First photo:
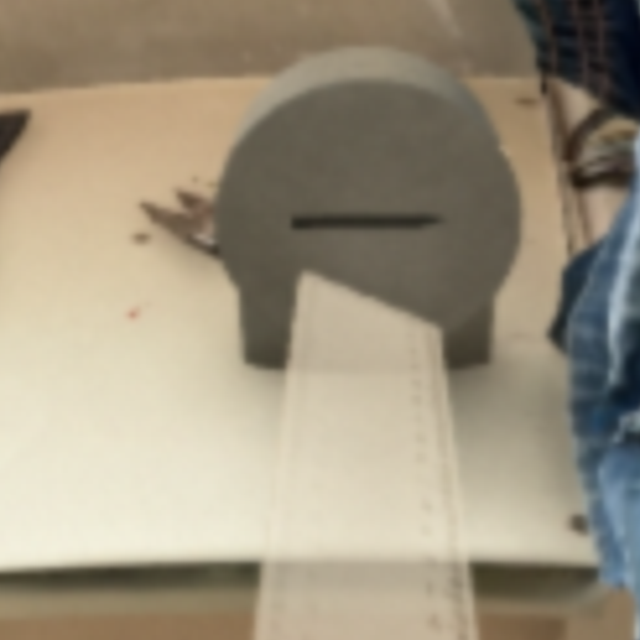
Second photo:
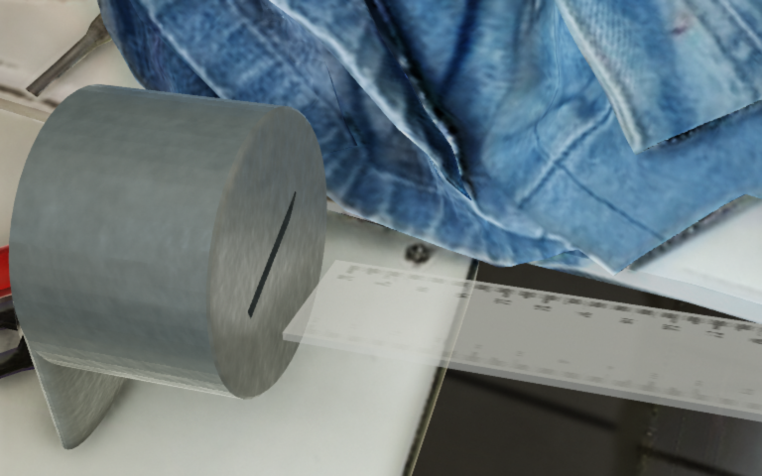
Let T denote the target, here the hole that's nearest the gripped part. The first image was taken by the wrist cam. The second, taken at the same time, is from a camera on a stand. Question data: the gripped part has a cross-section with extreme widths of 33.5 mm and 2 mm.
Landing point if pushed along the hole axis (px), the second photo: (292,295)
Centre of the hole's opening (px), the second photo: (273,253)
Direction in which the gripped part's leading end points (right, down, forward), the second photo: [-0.94, -0.13, 0.33]
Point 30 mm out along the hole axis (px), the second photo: (394,271)
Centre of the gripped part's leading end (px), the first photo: (369,302)
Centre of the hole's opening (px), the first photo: (368,221)
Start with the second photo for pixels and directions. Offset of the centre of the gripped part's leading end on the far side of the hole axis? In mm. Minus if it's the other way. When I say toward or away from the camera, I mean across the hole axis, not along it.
16.2
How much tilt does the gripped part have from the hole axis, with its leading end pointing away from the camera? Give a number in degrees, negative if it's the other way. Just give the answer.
1.0
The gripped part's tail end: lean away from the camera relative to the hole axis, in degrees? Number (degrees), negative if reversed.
-1.0
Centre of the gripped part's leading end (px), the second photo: (310,298)
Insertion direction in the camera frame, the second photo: [-0.94, -0.14, 0.31]
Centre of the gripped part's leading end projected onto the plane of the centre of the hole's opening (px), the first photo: (369,295)
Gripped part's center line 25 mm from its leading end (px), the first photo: (370,336)
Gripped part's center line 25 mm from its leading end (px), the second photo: (407,314)
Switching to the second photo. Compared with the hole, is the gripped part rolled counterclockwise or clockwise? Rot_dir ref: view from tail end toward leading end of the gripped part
Clockwise
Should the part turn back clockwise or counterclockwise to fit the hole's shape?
counterclockwise
